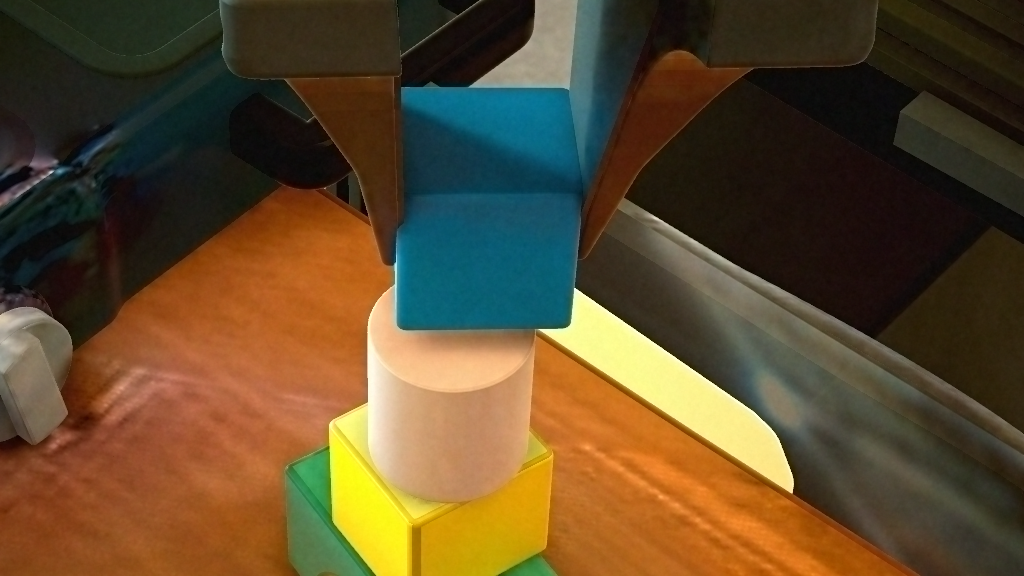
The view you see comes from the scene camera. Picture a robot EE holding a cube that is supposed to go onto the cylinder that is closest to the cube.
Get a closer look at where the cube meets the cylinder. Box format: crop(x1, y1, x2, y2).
crop(250, 20, 650, 420)
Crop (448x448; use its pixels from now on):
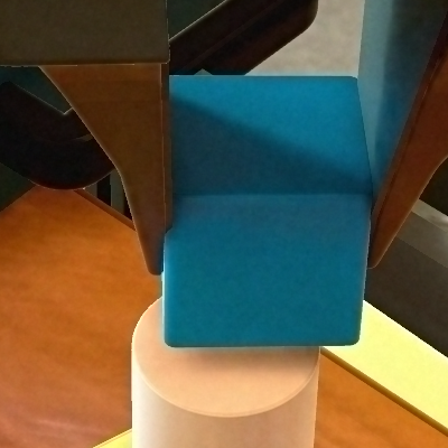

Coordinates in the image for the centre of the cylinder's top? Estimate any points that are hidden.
(226, 344)

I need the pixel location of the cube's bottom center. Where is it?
(257, 284)

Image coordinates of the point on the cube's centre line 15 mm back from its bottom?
(260, 207)

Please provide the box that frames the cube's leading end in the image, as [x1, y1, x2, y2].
[159, 223, 360, 349]

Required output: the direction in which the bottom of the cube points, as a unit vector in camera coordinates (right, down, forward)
[-0.04, 0.75, 0.65]

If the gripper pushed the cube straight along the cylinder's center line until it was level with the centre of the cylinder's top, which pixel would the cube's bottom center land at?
(256, 309)

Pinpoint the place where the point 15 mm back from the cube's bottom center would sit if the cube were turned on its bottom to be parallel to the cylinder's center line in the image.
(260, 213)

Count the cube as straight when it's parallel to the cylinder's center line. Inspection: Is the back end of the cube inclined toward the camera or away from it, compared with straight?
The back end is inclined 5° away from the camera.

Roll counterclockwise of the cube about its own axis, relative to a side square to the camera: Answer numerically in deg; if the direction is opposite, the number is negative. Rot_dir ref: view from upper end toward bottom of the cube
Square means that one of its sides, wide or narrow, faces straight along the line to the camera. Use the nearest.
+4

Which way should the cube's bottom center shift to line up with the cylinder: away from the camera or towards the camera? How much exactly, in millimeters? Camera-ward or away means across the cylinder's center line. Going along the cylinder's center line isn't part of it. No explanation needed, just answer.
7.6 mm towards
